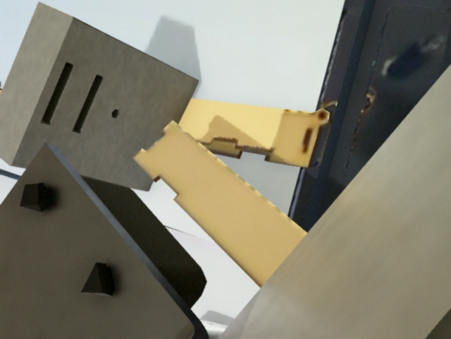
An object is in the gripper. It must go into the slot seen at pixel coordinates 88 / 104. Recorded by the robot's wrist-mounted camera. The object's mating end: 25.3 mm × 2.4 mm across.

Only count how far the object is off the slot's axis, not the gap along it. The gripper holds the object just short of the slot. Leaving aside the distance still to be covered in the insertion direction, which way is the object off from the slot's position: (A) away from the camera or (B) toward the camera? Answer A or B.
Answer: A

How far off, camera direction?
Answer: 19 mm too far from the camera.

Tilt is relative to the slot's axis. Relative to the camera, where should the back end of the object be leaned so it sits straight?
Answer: Away from the camera

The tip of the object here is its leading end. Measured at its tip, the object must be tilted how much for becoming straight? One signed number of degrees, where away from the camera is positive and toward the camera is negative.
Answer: -4°

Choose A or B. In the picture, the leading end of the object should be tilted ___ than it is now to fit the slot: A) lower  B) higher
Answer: A

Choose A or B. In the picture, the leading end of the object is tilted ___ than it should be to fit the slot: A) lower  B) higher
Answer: B

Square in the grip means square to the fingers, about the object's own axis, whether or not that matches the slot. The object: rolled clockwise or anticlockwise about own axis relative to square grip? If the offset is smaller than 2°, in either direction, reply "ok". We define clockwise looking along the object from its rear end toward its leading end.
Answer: Clockwise

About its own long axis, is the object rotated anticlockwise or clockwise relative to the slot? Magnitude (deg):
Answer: 23° clockwise

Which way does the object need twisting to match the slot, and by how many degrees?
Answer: Counterclockwise, 23°

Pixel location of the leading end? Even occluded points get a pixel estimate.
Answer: x=153, y=139

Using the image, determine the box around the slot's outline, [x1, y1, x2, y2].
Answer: [72, 74, 104, 133]

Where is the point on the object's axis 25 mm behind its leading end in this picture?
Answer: x=183, y=168

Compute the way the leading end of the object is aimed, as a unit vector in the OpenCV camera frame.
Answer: [-0.59, -0.52, 0.62]

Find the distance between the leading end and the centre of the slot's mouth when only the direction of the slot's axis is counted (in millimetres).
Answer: 27

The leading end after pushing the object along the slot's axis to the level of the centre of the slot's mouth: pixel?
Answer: x=117, y=118

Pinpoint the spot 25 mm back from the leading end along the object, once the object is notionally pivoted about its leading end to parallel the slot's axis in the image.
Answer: x=191, y=162
